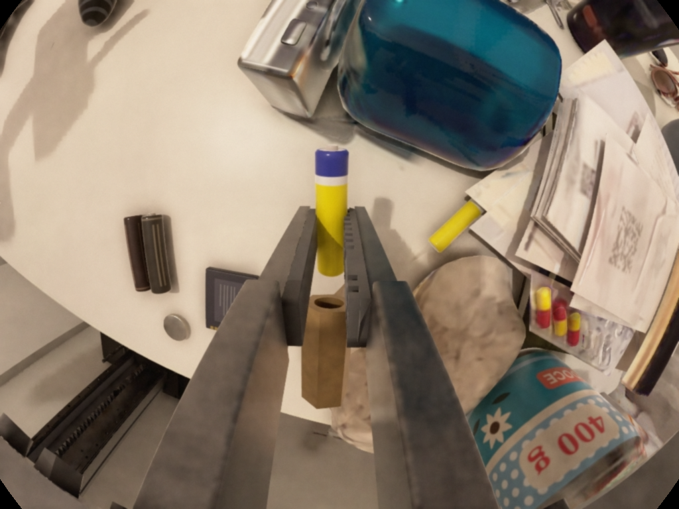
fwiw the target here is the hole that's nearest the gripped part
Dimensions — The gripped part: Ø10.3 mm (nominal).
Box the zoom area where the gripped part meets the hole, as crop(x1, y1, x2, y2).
crop(250, 160, 420, 330)
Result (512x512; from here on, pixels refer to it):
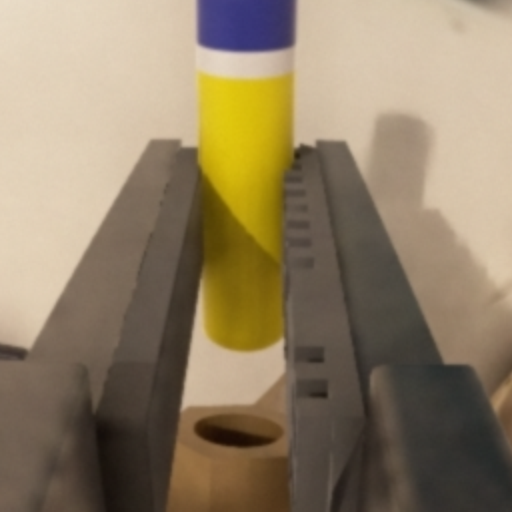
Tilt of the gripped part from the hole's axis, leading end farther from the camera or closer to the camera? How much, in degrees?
farther, 17.1 degrees
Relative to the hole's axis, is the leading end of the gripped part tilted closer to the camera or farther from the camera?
farther
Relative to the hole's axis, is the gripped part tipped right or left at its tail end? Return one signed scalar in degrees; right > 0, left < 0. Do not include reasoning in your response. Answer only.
-2.7
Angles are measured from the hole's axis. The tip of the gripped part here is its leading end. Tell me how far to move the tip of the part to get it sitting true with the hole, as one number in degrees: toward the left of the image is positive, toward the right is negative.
2.7°
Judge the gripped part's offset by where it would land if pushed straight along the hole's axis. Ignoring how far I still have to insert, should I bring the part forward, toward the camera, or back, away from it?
I should bring it forward.
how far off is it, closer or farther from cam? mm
farther, 2.2 mm
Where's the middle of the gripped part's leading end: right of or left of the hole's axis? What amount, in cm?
right, 0.02 cm
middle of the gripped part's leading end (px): [245, 333]
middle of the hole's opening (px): [238, 429]
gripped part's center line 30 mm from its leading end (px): [246, 90]
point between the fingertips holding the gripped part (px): [247, 192]
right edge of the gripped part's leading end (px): [288, 333]
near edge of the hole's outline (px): [237, 447]
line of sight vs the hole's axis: 67.9 degrees
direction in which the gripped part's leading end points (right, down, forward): [-0.01, 0.87, 0.49]
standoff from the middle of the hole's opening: 1.17 cm
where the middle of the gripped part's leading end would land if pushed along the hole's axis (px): [240, 423]
